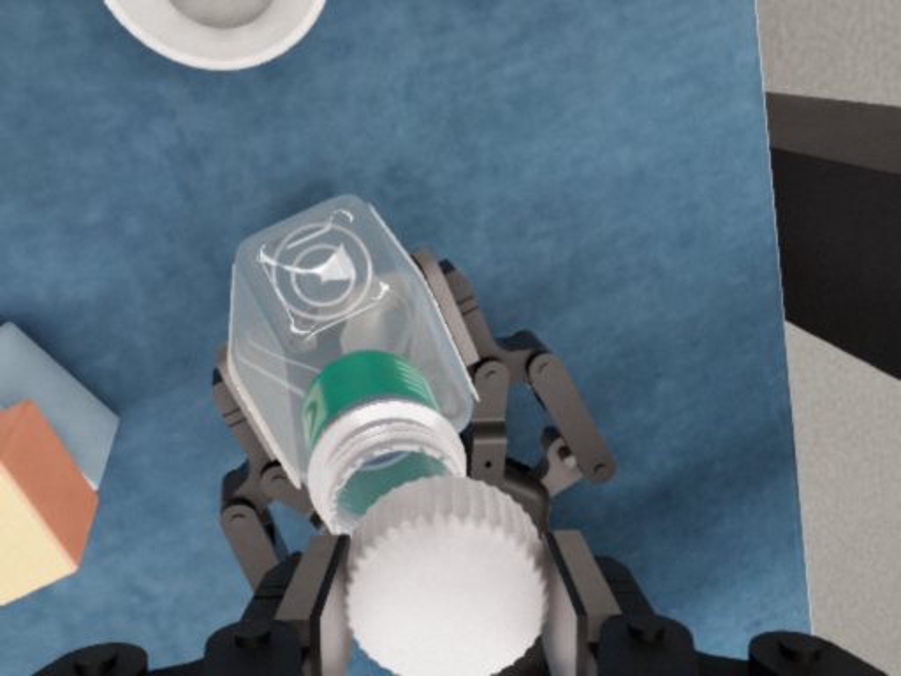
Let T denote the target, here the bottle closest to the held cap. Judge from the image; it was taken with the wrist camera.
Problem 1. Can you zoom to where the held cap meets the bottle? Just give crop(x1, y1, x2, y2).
crop(140, 246, 570, 676)
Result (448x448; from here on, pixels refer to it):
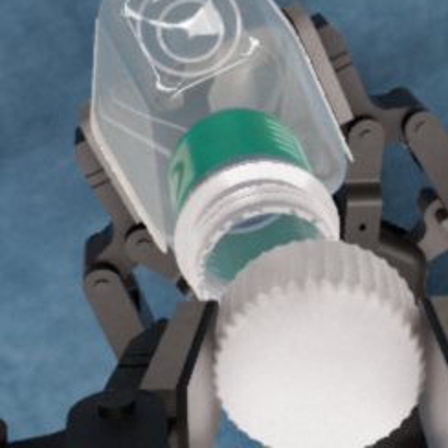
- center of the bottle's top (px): (269,271)
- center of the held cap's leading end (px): (317,325)
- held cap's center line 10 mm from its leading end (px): (318,361)
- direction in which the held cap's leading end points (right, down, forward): [-0.01, -0.35, 0.94]
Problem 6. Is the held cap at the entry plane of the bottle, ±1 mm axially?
no
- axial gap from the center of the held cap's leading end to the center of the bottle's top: 25 mm
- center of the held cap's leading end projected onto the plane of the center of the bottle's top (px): (289,254)
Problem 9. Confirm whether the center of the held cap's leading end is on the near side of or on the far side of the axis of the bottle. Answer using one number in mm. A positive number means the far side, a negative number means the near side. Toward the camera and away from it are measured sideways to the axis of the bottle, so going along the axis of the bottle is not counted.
-2
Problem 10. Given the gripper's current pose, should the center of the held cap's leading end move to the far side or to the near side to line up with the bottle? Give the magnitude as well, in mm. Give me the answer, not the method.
2 mm to the far side
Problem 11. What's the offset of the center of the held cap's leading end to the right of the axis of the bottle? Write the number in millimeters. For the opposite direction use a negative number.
5
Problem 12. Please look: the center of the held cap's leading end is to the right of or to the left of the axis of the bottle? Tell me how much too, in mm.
5 mm right
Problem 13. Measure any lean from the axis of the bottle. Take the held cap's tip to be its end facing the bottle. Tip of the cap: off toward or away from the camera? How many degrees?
Away, 4°
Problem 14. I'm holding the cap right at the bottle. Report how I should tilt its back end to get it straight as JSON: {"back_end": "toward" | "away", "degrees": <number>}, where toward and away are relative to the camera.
{"back_end": "away", "degrees": 4}
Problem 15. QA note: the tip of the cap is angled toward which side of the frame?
Right
